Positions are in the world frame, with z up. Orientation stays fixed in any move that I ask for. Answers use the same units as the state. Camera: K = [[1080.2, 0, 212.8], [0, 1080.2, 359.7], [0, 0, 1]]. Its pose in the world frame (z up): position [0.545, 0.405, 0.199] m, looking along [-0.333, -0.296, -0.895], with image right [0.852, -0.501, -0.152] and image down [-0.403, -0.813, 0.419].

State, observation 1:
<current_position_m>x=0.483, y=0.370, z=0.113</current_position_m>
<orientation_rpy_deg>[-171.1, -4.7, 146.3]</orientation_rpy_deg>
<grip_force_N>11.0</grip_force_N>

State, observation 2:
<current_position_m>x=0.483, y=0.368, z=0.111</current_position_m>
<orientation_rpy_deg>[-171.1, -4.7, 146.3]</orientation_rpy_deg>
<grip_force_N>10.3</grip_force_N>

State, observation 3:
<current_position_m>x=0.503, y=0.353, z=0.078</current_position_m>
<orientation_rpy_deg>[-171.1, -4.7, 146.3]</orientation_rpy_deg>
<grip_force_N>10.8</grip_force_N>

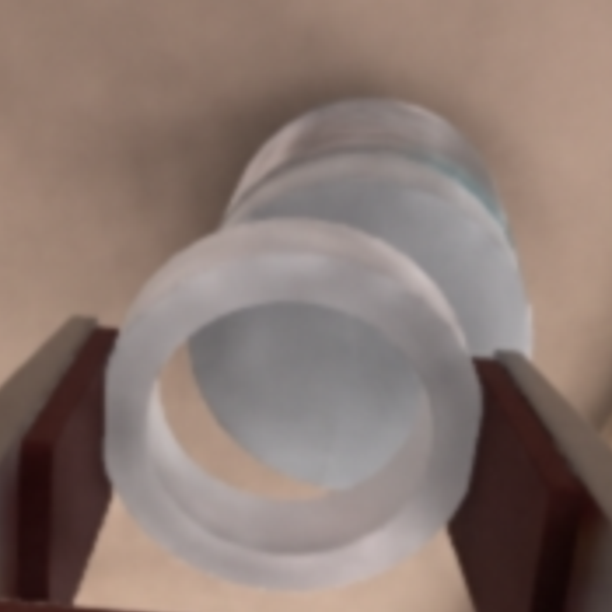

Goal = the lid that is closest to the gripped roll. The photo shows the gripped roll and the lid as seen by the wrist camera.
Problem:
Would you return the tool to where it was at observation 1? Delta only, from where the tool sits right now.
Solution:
x=-0.020, y=0.017, z=0.035
